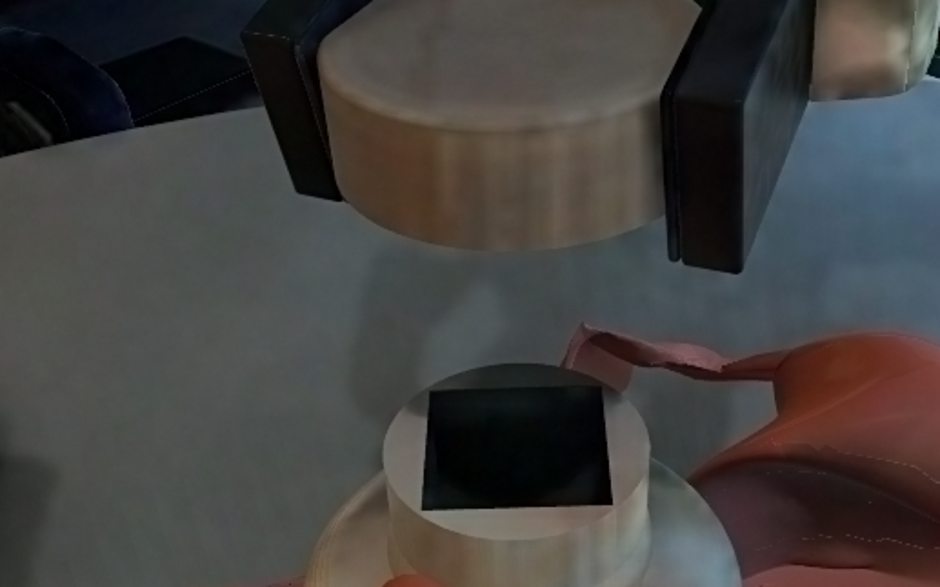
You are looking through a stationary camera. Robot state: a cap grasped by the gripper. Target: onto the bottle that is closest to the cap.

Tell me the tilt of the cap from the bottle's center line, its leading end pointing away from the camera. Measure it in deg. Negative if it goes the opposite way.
-1

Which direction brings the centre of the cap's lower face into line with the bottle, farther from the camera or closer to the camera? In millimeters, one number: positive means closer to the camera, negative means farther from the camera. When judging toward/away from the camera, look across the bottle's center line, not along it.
9.4

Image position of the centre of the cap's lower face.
(522, 151)

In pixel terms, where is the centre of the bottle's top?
(516, 444)

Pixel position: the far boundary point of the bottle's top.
(513, 362)

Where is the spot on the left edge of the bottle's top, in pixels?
(381, 449)

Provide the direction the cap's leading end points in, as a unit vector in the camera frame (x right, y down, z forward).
[0.04, 0.77, 0.63]

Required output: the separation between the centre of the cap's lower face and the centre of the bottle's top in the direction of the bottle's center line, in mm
32.5 mm

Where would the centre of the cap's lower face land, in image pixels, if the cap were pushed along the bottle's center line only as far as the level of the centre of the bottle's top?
(530, 392)

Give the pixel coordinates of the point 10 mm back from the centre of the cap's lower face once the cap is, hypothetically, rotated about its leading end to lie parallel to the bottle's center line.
(519, 61)
